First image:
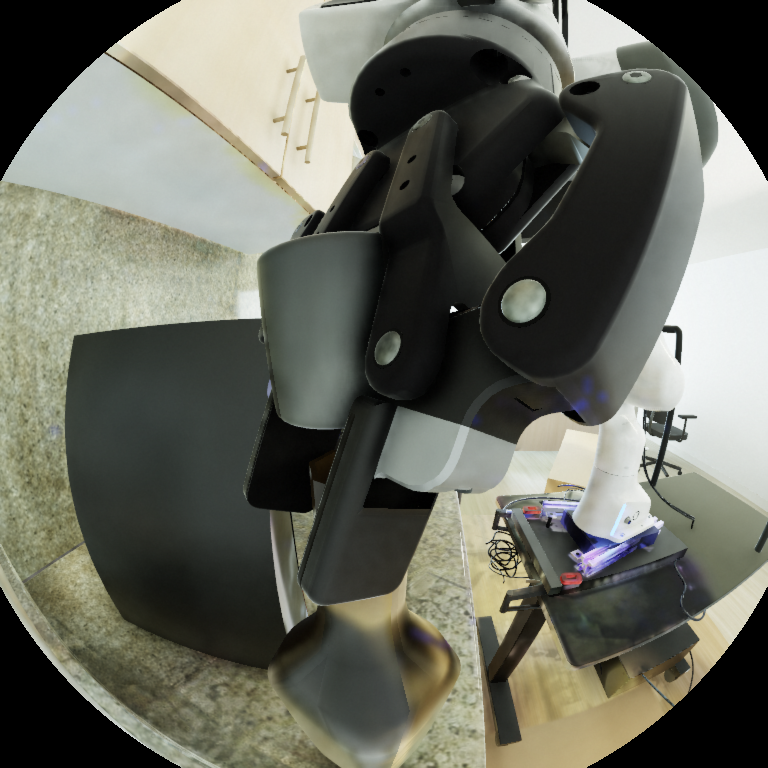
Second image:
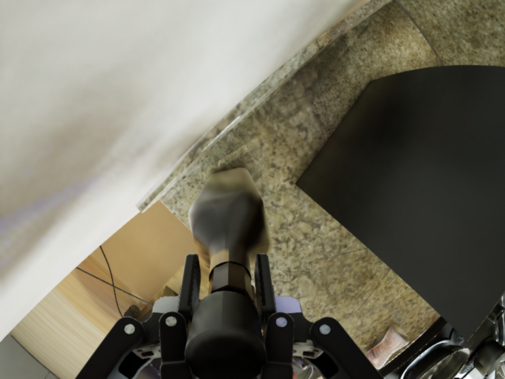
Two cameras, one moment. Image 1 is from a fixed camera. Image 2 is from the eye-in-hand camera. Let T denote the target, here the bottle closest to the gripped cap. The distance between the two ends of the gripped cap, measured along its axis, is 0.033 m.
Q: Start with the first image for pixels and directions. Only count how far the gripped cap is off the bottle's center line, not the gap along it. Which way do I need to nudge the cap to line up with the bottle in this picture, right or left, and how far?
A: Right, 2.5 mm
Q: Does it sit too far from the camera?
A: No.
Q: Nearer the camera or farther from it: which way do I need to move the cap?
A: Farther from it.
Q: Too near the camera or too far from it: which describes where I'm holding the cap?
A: Too near the camera.
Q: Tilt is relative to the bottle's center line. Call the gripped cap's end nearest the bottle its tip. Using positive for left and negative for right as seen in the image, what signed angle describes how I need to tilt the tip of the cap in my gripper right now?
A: 7°
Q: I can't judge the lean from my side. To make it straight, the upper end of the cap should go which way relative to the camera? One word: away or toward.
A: away
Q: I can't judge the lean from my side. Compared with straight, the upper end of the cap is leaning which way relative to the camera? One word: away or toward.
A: toward
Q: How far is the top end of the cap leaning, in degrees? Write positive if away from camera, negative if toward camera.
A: -4°
